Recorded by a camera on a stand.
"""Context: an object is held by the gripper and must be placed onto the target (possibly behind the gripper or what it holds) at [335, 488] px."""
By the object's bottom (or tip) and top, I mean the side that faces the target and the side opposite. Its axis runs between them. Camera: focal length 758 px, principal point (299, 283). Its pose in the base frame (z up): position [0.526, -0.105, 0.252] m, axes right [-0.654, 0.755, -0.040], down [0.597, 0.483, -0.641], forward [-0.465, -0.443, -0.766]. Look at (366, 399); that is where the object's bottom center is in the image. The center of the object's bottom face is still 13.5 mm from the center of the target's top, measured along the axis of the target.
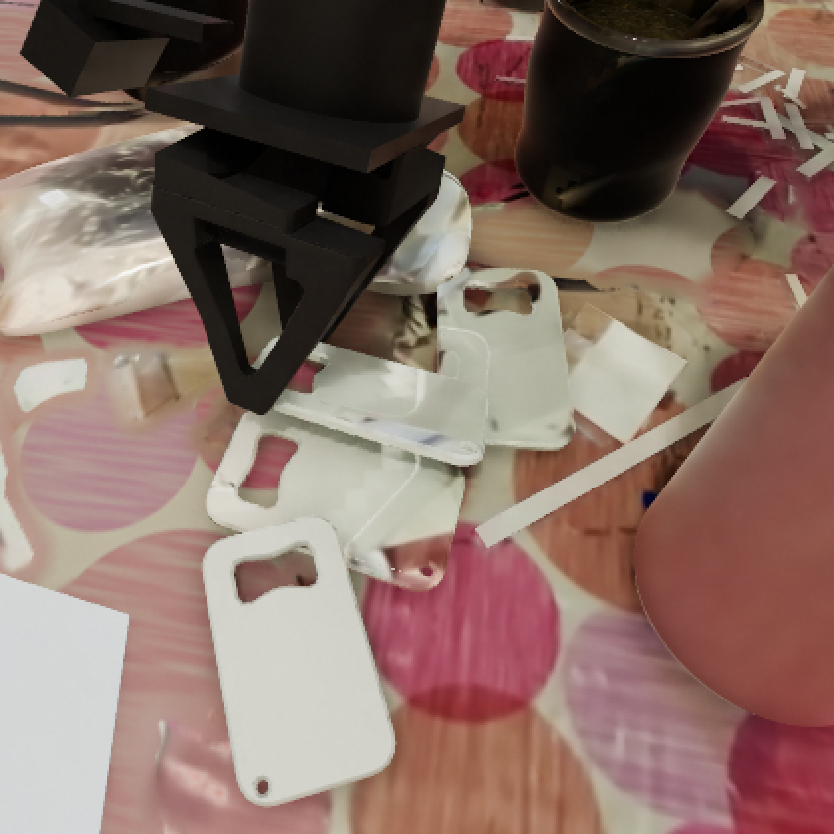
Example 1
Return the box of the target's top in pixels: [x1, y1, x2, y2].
[205, 406, 464, 585]
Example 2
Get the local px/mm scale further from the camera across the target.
2.7
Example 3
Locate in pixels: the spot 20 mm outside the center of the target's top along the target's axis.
(335, 461)
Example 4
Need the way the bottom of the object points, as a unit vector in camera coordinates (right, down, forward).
[-0.16, 0.90, 0.41]
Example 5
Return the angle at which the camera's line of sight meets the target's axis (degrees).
25 degrees
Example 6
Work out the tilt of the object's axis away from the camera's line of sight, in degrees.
58 degrees
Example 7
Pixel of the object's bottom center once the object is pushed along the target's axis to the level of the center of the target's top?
(365, 418)
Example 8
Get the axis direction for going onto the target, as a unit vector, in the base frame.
[0.00, 0.00, -1.00]
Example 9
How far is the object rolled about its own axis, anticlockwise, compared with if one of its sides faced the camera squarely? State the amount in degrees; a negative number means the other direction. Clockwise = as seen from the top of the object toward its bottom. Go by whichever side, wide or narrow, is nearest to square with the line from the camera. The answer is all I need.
-4
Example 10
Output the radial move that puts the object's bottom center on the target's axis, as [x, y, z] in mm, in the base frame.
[28.4, 8.8, 0.0]
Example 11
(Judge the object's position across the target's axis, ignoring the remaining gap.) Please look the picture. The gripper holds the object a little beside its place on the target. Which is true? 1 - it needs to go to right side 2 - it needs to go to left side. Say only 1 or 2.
2
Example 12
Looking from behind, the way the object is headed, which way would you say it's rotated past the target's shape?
Counterclockwise.
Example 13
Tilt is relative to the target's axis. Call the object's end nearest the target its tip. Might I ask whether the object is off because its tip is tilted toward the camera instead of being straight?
Yes
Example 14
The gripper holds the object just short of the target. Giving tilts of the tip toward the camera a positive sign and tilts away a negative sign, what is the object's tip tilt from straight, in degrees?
+26°
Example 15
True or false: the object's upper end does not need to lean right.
true
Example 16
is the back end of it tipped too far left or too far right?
right
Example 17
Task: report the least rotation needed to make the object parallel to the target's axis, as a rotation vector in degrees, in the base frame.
[-8, 26, 0]
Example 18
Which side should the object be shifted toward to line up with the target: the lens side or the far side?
the lens side
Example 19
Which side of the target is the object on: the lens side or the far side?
the far side
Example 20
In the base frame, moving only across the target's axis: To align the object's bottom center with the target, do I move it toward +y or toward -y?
+y
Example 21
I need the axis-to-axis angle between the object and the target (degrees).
28 degrees
